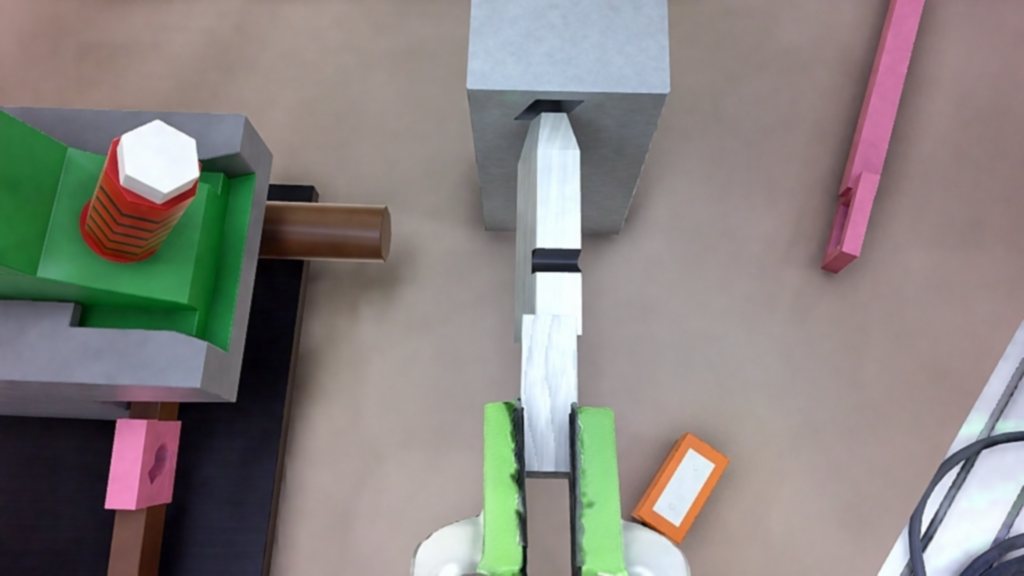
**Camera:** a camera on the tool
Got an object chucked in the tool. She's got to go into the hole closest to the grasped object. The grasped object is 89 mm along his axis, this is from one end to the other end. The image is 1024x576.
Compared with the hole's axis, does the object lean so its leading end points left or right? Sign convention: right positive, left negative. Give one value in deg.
-1
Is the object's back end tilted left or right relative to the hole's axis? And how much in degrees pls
right, 1°
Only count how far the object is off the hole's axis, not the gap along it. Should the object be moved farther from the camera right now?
No
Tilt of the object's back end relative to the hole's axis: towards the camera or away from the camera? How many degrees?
towards, 3°
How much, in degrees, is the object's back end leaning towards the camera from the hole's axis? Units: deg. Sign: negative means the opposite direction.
3
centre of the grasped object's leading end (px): (548, 116)
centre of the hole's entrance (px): (548, 110)
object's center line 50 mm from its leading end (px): (547, 302)
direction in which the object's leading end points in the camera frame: [0.02, -0.94, 0.34]
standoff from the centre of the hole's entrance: 1 mm
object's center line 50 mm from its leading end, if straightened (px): (544, 306)
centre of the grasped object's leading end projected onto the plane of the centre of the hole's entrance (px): (548, 113)
